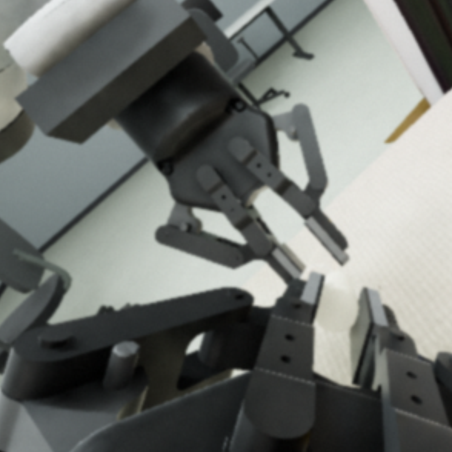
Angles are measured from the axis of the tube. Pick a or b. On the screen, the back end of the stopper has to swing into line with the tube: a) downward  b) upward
b

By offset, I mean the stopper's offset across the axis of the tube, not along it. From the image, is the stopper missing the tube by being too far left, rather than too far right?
No

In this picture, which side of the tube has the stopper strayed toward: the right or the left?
It has strayed toward the right.

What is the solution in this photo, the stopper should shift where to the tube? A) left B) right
A
